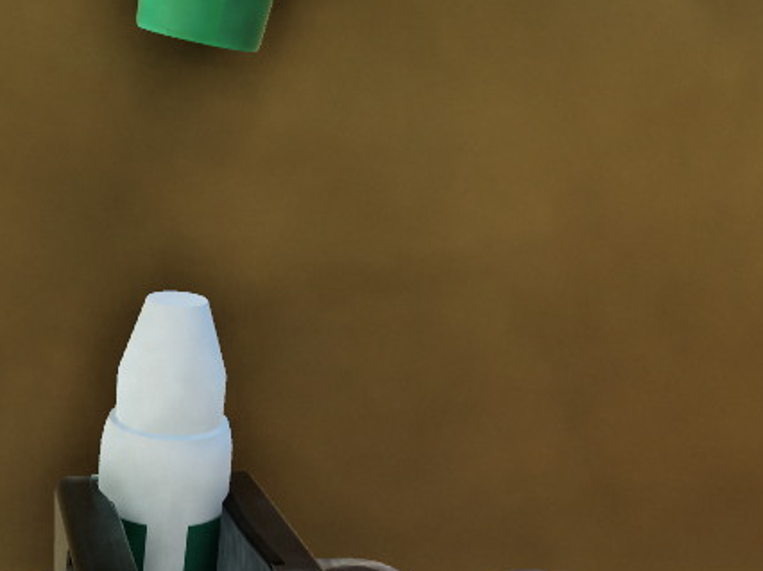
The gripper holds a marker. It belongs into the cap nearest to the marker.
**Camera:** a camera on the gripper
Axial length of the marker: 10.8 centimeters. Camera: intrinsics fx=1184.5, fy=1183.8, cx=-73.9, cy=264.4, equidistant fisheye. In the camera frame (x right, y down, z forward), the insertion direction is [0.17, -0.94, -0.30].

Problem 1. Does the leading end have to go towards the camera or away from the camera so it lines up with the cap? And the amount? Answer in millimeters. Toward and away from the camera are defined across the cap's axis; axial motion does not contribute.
Hard to tell from this view: probably between 5.0 mm towards and 9.0 mm away. I'd look again from closer, or from another side.
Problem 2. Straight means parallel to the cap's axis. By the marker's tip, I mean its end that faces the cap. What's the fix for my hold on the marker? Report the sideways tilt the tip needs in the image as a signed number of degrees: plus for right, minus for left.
10°
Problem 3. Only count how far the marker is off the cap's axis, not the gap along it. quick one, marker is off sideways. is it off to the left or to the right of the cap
to the right
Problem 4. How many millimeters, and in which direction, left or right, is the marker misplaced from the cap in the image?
5.0 mm, right
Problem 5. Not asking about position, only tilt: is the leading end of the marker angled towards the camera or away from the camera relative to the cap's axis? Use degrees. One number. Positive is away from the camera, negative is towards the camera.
2
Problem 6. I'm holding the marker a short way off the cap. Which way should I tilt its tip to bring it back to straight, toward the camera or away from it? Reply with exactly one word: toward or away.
toward
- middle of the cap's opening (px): [197, 37]
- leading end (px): [177, 298]
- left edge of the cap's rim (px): [141, 25]
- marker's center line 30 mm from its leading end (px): [161, 509]
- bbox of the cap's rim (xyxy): [141, 25, 252, 51]
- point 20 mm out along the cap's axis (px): [164, 186]
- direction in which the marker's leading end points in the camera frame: [0.01, -0.97, -0.23]
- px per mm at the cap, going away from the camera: 0.6
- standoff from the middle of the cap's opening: 33.1 mm
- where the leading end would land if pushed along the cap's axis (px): [234, 49]
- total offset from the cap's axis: 7.1 mm
